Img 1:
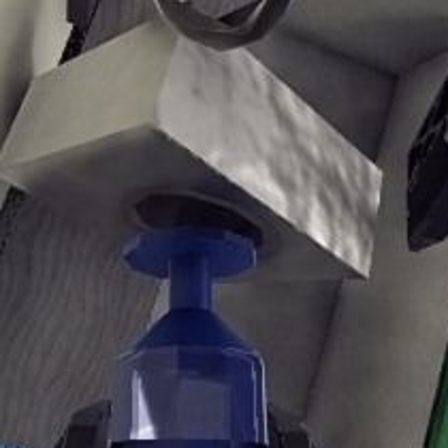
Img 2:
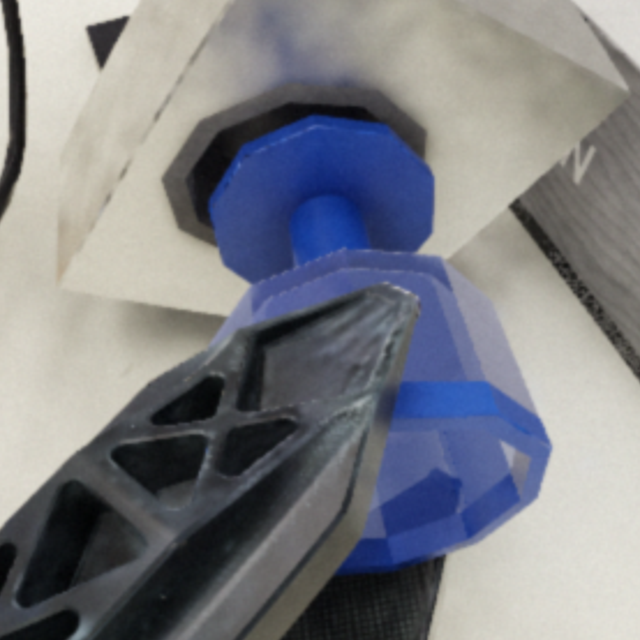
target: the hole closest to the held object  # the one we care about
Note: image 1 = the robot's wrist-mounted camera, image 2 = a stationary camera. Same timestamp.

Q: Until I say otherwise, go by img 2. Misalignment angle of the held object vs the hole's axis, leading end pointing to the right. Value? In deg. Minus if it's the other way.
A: 1
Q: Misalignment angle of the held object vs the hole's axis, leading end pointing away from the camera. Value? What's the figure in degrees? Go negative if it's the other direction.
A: 14
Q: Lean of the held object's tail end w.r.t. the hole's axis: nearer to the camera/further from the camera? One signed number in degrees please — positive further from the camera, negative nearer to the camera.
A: -14
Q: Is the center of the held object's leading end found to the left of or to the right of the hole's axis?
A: Right
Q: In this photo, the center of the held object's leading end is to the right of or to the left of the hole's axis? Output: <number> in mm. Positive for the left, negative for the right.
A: -4
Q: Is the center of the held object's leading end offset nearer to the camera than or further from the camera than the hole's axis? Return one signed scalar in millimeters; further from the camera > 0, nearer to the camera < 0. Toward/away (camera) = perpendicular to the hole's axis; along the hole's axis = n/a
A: 0
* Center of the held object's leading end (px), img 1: (190, 249)
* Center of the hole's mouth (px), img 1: (198, 225)
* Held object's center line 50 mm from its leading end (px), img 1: (190, 411)
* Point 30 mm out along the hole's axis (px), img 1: (174, 312)
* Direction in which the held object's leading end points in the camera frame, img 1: [0.02, -0.88, 0.47]
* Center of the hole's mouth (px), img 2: (298, 181)
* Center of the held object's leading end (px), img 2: (323, 210)
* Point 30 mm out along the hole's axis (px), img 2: (328, 313)
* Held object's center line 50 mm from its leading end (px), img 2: (370, 426)
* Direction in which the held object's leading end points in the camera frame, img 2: [-0.19, -0.58, 0.79]
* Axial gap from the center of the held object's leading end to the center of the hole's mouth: 8 mm
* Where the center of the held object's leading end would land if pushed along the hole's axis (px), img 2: (315, 179)
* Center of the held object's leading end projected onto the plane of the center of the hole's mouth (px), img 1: (196, 228)
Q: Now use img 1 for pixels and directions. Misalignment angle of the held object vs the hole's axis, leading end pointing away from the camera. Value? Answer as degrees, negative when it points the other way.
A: 1
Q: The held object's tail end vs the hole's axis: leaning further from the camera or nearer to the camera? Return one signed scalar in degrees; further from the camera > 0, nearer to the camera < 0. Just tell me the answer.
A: -1
